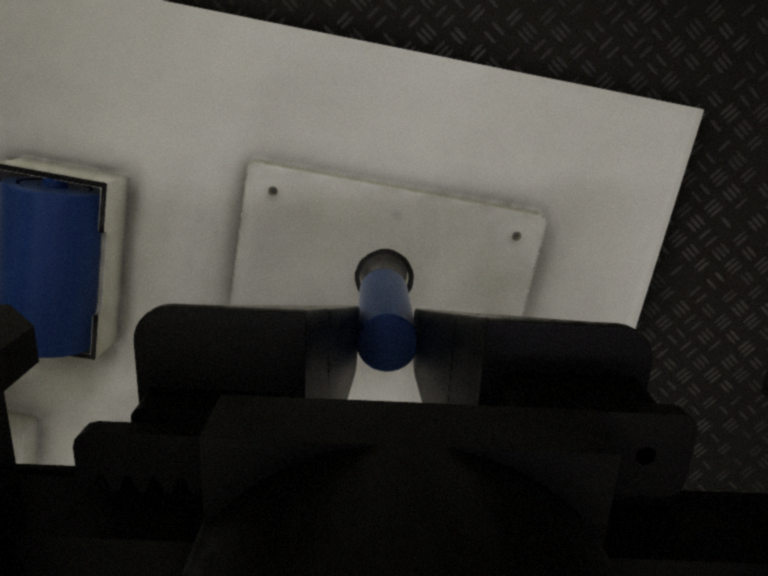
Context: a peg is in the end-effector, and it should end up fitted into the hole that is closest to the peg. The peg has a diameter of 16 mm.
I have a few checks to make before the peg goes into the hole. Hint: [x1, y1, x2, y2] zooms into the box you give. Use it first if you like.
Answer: [300, 220, 440, 360]
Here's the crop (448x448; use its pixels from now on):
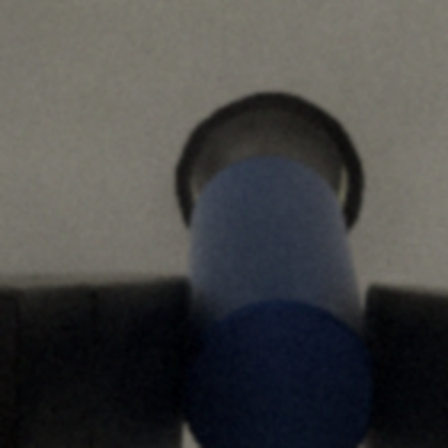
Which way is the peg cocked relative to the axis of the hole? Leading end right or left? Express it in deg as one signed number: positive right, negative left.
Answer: -1
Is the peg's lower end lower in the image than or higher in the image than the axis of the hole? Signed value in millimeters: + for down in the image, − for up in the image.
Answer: -2.5
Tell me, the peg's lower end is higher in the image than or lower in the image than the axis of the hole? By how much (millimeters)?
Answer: higher, 2.5 mm
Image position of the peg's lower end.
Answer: [267, 227]
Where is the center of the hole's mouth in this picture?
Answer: [269, 185]
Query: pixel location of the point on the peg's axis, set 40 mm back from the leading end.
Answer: [277, 359]
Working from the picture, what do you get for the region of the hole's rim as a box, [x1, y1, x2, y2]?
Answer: [191, 109, 347, 259]
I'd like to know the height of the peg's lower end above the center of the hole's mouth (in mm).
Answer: 26.2 mm
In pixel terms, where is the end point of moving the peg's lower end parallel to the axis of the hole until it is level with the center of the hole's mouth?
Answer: [264, 164]
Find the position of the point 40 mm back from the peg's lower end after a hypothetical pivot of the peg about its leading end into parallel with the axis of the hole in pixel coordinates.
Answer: [272, 360]
